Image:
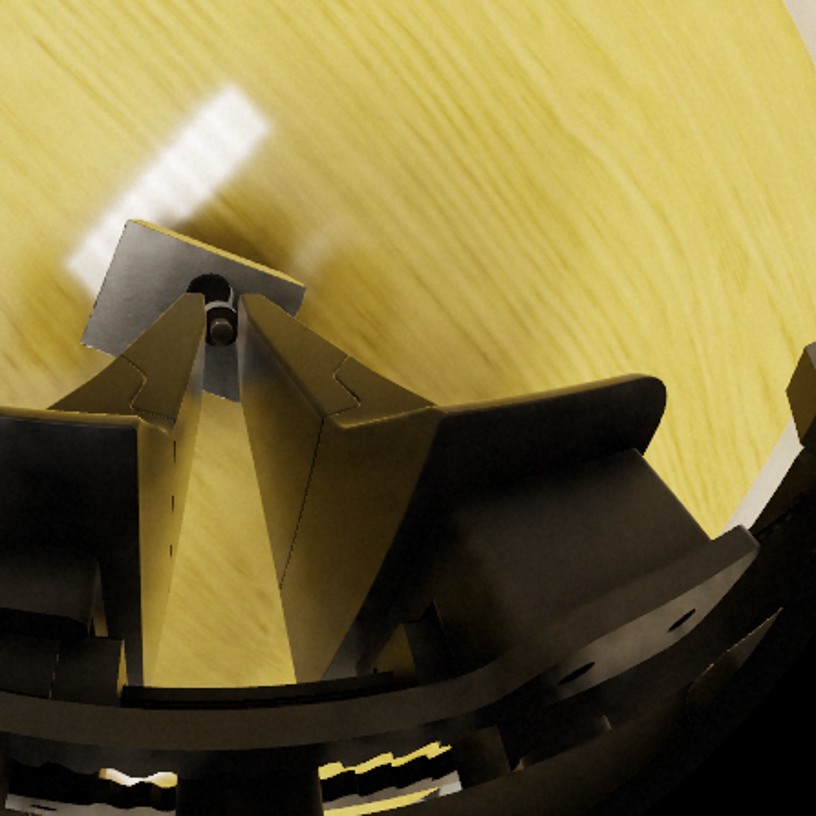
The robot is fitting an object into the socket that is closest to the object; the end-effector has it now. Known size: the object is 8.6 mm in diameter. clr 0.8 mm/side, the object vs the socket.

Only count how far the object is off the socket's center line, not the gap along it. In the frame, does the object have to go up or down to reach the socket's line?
It has to go up in the frame.

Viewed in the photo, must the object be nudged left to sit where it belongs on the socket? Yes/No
Yes
